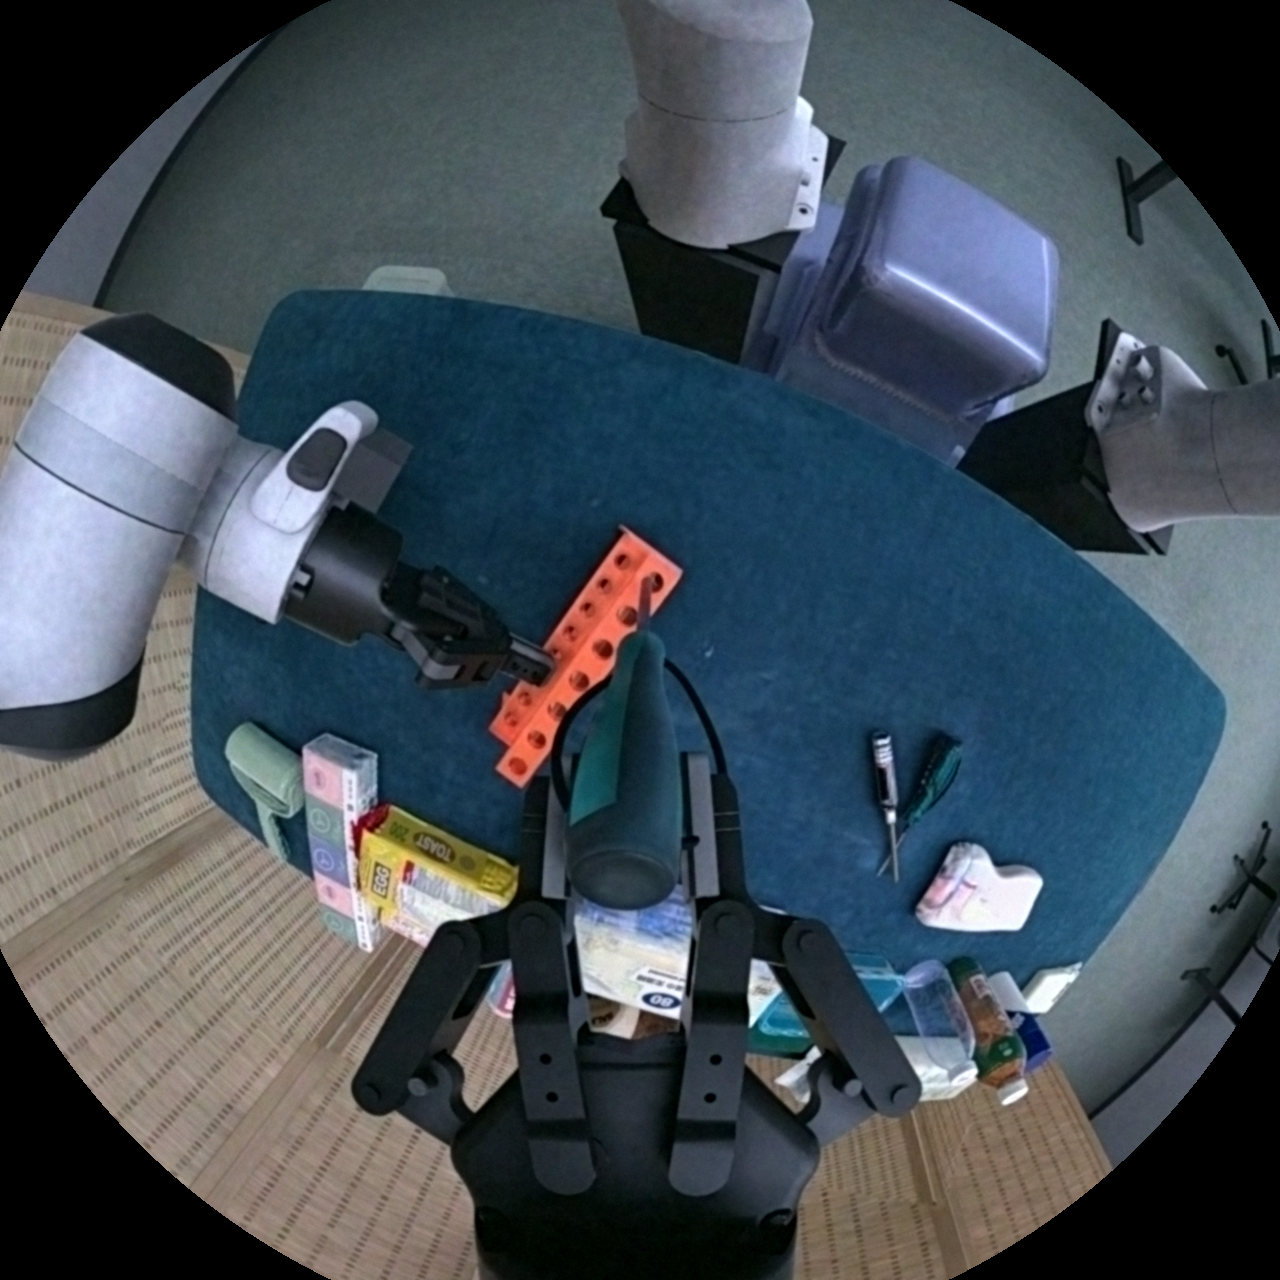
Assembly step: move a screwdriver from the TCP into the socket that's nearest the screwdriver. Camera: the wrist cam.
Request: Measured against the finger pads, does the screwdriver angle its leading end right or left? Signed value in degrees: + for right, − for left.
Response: +2
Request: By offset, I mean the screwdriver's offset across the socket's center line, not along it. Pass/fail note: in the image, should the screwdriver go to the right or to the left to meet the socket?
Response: To the right
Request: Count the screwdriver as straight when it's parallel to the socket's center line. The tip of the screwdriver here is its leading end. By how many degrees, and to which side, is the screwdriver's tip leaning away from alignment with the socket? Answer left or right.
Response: 4 degrees, left
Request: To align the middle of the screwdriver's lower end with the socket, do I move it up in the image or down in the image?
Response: down
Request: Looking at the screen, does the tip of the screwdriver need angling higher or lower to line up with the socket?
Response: Lower
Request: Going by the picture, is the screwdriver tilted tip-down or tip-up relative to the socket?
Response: tip-up
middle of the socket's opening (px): (652, 582)
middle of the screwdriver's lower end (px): (646, 577)
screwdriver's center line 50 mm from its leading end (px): (644, 610)
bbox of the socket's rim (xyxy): [641, 571, 663, 593]
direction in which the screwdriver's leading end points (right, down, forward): [0.04, -0.41, 0.91]
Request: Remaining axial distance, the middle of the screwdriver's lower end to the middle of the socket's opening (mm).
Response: Hard to tell when looking along the axis: roughly 0 to 21 mm. A look from the side would settle it.
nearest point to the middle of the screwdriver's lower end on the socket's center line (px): (650, 583)
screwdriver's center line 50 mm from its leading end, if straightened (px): (636, 583)
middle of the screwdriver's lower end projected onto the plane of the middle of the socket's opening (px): (648, 576)
